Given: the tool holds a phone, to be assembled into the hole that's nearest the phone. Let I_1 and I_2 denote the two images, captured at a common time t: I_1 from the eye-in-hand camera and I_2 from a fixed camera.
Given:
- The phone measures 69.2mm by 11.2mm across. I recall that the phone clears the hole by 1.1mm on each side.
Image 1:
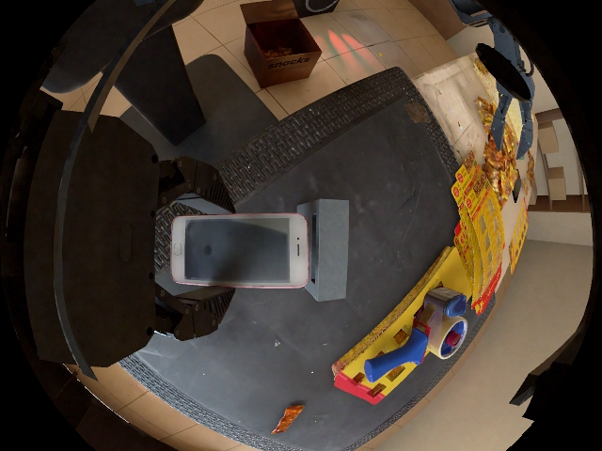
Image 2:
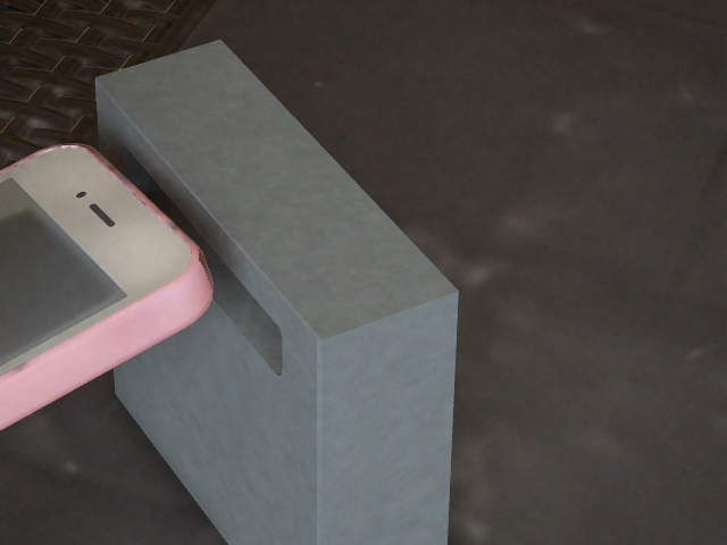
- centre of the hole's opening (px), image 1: [313, 249]
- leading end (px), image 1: [309, 250]
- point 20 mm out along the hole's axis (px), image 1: [294, 249]
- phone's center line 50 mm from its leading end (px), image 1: [255, 250]
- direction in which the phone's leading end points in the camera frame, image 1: [1.00, -0.01, 0.05]
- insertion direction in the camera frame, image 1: [0.97, 0.01, 0.25]
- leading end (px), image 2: [152, 211]
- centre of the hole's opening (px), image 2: [199, 258]
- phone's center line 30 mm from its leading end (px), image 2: [22, 281]
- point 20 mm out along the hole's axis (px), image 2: [112, 288]
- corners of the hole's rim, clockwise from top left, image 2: [122, 142], [282, 330], [282, 382], [125, 192]
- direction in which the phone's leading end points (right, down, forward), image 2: [0.84, -0.47, 0.27]
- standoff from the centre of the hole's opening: 9.5 mm
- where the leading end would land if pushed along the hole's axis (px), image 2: [194, 197]
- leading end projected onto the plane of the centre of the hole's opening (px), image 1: [318, 249]

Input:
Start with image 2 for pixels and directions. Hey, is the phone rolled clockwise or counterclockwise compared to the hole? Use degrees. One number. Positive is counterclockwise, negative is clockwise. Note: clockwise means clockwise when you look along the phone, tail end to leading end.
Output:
10.0

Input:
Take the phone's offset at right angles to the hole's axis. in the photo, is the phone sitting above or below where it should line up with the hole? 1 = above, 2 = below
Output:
1

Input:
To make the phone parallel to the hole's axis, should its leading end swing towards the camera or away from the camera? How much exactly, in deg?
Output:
away, 6.9 degrees

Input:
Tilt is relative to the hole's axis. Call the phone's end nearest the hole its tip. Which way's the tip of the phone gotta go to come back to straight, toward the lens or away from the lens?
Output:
Away

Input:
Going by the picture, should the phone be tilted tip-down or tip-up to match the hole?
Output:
tip-down

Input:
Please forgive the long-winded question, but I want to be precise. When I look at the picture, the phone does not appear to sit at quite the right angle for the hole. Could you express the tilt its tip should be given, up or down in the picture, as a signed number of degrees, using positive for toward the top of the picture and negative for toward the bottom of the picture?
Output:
-9.8°

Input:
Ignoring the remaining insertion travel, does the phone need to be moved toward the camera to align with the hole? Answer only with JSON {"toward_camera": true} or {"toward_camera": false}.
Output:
{"toward_camera": false}

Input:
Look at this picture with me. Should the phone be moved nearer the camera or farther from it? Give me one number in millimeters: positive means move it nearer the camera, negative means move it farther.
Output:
-8.7 mm

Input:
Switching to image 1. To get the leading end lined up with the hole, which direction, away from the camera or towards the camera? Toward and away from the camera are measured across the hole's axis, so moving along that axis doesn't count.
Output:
away
